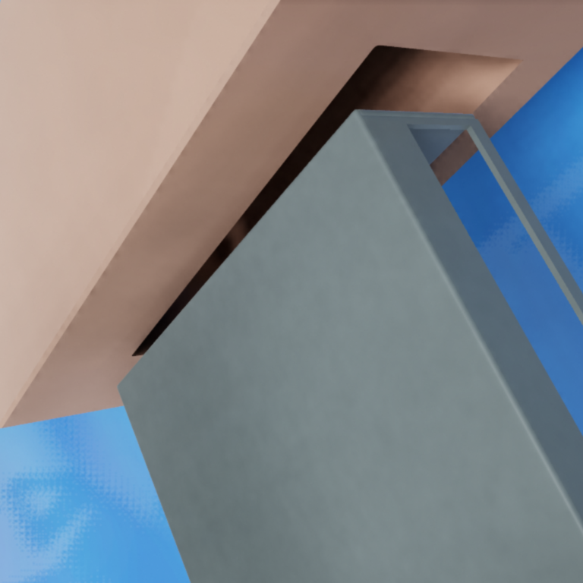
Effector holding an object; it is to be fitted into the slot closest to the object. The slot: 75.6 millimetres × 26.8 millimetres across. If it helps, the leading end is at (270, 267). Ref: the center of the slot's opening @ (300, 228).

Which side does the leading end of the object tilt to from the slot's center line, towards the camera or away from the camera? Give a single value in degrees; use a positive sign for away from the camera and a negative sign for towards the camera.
-1
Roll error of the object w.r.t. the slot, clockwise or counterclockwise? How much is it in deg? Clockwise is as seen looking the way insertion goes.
clockwise, 1 deg
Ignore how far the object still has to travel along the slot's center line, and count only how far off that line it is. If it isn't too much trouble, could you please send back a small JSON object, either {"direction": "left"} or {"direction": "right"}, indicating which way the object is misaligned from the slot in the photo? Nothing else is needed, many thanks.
{"direction": "left"}
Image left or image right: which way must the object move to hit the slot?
Image right
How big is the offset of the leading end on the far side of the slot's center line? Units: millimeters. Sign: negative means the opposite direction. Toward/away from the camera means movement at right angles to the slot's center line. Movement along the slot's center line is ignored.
-4
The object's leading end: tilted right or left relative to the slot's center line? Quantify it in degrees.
left, 1 deg
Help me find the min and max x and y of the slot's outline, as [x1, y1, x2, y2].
[130, 44, 523, 356]
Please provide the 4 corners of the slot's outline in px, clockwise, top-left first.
(376, 44), (523, 59), (255, 338), (130, 356)
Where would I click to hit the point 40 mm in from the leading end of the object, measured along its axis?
(391, 525)
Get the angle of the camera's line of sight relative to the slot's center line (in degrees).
65 deg
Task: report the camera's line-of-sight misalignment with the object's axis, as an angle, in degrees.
68 deg
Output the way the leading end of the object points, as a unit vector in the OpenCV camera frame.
[-0.39, -0.85, 0.35]
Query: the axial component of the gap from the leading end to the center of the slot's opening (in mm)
6 mm
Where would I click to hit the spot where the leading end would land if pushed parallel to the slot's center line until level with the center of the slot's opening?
(256, 235)
